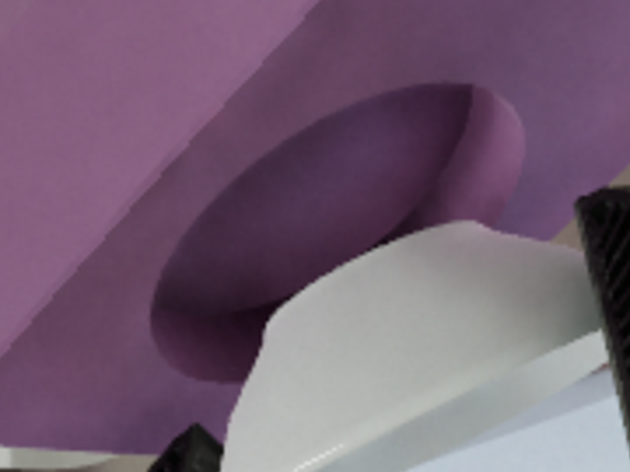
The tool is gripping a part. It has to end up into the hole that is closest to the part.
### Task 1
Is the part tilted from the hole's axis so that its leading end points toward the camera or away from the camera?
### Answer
toward

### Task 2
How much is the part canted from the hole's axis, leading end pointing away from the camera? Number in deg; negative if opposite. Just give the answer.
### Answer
-13

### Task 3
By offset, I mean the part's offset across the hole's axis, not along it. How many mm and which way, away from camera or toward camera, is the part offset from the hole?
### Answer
3 mm away from the camera.

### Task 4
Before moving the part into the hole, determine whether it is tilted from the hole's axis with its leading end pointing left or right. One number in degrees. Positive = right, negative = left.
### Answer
8

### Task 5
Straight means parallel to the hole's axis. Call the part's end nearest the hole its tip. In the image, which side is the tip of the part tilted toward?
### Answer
Right
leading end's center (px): (376, 283)
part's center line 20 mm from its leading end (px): (438, 405)
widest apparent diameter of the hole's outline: 430 px
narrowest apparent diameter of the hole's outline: 211 px
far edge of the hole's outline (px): (398, 319)
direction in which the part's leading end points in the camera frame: [-0.45, -0.83, 0.33]
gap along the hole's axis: 6 mm
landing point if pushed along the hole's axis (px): (355, 253)
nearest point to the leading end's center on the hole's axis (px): (368, 277)
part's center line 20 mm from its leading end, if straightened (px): (451, 388)
